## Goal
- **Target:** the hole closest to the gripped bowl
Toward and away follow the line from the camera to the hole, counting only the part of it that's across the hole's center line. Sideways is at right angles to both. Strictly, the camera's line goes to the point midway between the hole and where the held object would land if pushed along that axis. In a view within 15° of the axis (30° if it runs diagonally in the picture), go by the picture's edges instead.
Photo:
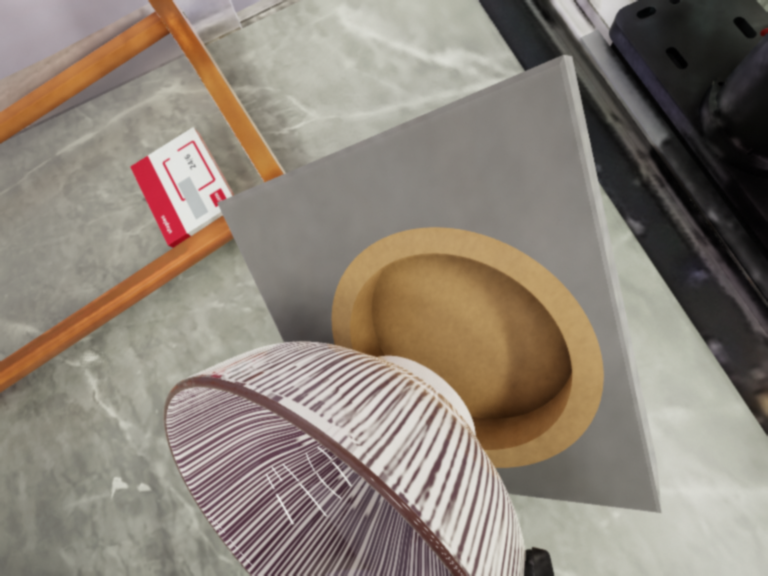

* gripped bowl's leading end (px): (412, 411)
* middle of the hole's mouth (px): (448, 360)
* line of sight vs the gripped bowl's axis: 53°
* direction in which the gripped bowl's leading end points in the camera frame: [0.54, -0.44, 0.72]
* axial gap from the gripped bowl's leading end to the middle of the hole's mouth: 3 mm
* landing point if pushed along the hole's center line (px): (415, 406)
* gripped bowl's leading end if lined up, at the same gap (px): (445, 365)

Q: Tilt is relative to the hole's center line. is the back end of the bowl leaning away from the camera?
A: yes

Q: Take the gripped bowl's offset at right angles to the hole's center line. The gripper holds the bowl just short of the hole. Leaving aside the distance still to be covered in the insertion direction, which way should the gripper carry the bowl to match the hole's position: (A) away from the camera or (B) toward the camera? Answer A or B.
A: B

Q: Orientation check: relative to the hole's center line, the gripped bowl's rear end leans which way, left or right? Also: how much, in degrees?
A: 4° left

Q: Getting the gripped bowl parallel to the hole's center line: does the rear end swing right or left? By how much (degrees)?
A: 4° right
